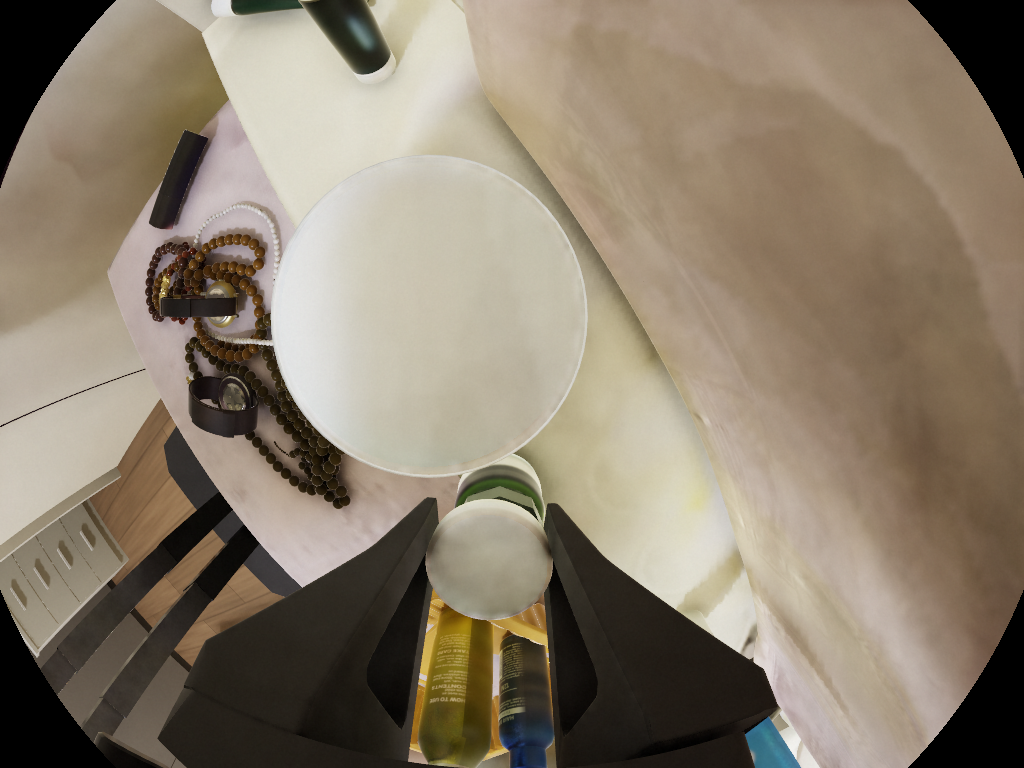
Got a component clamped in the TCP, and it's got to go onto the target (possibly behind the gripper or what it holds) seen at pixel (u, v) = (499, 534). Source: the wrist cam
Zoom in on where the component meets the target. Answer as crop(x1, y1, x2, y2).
crop(370, 450, 580, 660)
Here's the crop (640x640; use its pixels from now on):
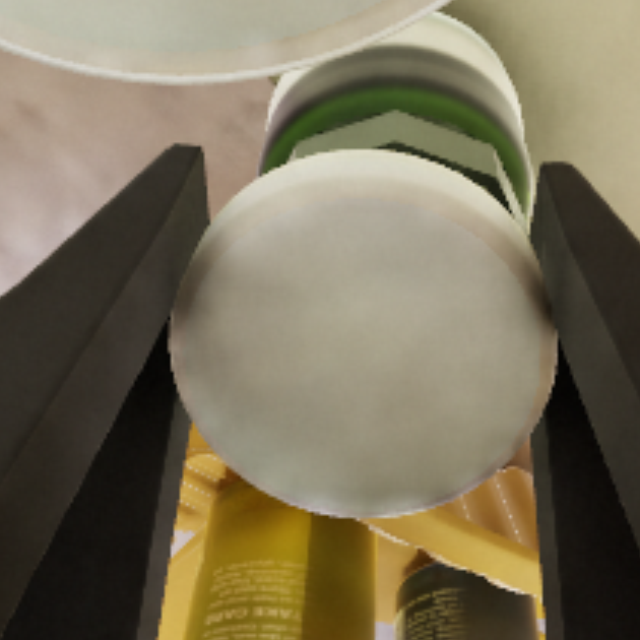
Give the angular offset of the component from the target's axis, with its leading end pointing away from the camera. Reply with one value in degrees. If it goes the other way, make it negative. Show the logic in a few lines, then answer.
Leading end at (365, 321)
10 mm back along its center line: (361, 369)
If it were straight, that would be at (362, 396)
The difference has a component of 24.3 px towards the camera
At about 8.66 px/mm, that's 24.3 / 8.66 = 2.8 mm
Its rear end leans asin(2.8 / 10) = 16° that way, so its leading end points away from the camera
Answer: 16
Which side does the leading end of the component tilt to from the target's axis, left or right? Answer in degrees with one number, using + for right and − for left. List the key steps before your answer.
Leading end at (365, 321)
10 mm back along its center line: (361, 369)
If it were straight, that would be at (362, 396)
The difference has a component of 1.4 px left
At about 12.35 px/mm, that's 1.4 / 12.35 = 0.1 mm
Its rear end leans asin(0.1 / 10) = 1° that way, so its leading end points right
Answer: 1
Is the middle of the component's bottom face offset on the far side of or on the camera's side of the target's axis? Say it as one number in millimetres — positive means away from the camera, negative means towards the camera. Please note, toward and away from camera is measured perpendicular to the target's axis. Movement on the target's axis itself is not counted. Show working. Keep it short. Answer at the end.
Leading end at (365, 321), target at (393, 258)
Gap along the axis ≈ 12.5 mm
Pushed straight on, it lands at (368, 241)
Its miss has a component of 16.1 px towards the camera
Scale that way ≈ 8.0 px/mm
Offset = 16.1 / 8.0 = 2.0 mm
Answer: -2.0
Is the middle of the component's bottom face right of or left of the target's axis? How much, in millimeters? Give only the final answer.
left, 2.5 mm
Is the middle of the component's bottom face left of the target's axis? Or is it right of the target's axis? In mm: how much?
left, 2.5 mm
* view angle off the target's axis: 37 degrees
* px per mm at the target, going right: 10.1
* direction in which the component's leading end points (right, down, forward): [-0.02, 0.04, 1.00]
